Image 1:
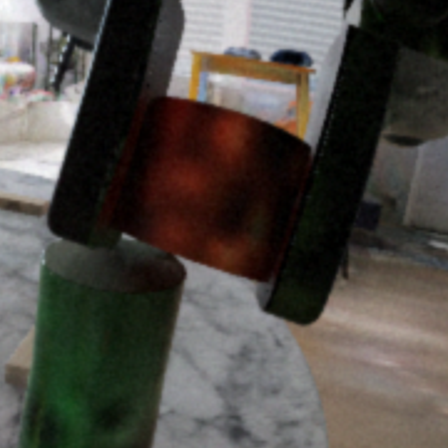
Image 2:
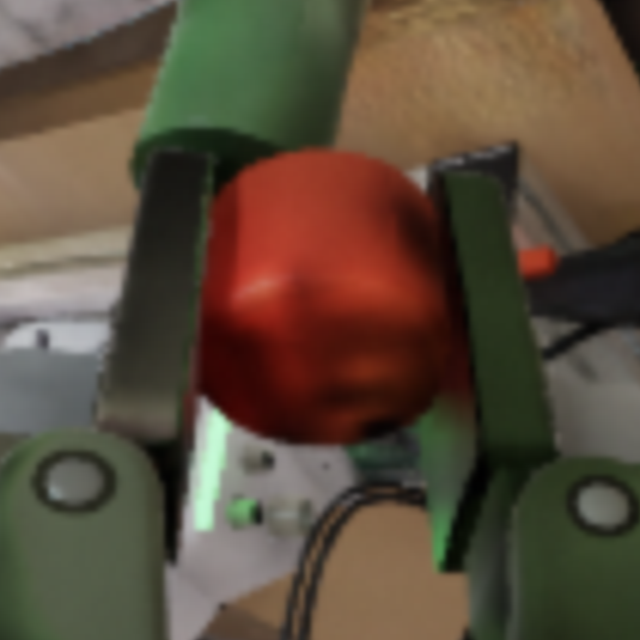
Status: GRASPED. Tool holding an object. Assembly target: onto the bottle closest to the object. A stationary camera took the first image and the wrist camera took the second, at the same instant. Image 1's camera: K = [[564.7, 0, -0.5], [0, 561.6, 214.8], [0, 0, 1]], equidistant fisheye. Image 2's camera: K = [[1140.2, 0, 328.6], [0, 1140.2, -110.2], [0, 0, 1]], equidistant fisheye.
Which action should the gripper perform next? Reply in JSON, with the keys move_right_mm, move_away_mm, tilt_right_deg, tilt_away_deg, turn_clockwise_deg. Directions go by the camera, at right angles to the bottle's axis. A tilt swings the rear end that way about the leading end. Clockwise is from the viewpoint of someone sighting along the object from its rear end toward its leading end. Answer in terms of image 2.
{"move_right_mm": -11.0, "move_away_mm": 0.2, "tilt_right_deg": -7, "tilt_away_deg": 16, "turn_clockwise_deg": 0}
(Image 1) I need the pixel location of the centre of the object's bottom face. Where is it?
(192, 252)
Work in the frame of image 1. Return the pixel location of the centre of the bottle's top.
(114, 260)
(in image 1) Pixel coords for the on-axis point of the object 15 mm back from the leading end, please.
(226, 148)
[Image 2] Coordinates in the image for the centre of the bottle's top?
(225, 189)
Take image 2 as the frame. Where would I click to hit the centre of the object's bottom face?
(322, 241)
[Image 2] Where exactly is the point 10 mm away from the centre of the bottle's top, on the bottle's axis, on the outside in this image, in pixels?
(205, 268)
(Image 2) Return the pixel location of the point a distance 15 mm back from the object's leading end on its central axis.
(324, 347)
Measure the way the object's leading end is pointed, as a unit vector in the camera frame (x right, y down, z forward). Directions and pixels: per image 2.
[-0.02, -0.42, 0.91]
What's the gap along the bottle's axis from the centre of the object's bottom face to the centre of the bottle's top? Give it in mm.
4 mm
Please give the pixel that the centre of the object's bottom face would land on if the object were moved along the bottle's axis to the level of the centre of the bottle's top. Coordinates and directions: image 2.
(327, 211)
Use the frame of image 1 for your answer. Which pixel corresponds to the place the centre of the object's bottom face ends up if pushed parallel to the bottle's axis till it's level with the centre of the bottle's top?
(188, 278)
